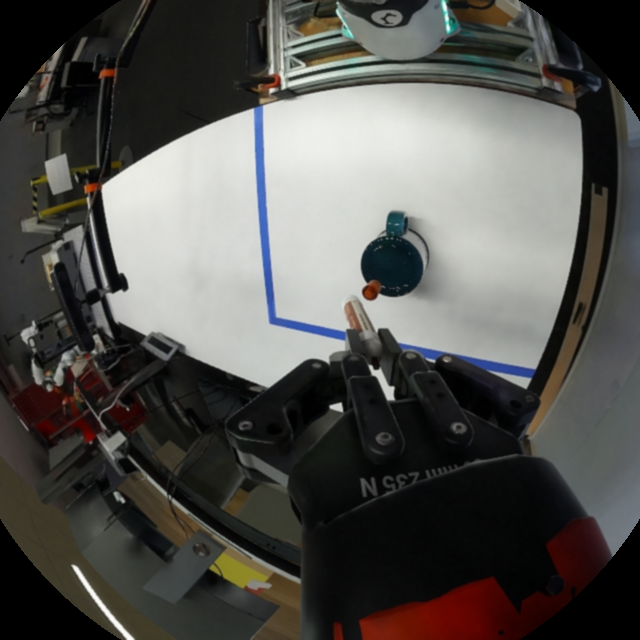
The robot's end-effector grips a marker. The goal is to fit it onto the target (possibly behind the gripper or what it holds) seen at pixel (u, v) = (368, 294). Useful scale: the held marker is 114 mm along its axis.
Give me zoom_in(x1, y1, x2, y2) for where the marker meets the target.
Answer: zoom_in(310, 240, 410, 340)
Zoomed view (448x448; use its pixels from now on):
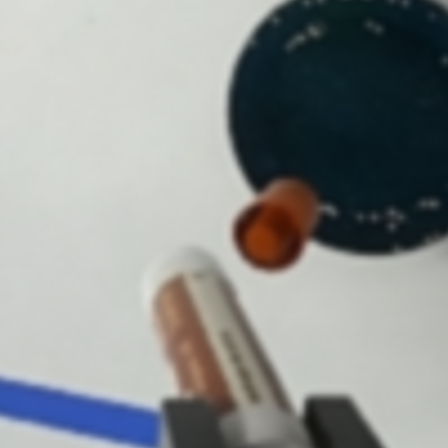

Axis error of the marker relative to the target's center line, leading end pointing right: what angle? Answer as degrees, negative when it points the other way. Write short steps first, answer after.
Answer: Leading end at [184, 285]
50 mm back along its center line: [222, 376]
If it were straight, that would be at [91, 395]
The difference has a component of 121.6 px right
At about 5.55 px/mm, that's 121.6 / 5.55 = 21.9 mm
Its tail end leans asin(21.9 / 50) = 26° that way, so its leading end points left
Answer: -26

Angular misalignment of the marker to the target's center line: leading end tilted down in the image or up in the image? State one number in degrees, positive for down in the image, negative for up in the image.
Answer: 7

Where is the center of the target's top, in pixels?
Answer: [261, 245]

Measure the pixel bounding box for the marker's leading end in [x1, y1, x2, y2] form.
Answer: [142, 244, 226, 325]

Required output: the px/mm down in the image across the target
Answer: 3.9

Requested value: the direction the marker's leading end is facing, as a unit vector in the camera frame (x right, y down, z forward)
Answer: [-0.02, -0.37, 0.93]

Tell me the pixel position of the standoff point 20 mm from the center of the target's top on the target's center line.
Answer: [237, 277]

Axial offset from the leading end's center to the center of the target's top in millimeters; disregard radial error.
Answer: 33.9 mm

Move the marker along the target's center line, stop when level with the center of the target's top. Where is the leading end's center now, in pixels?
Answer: [231, 230]
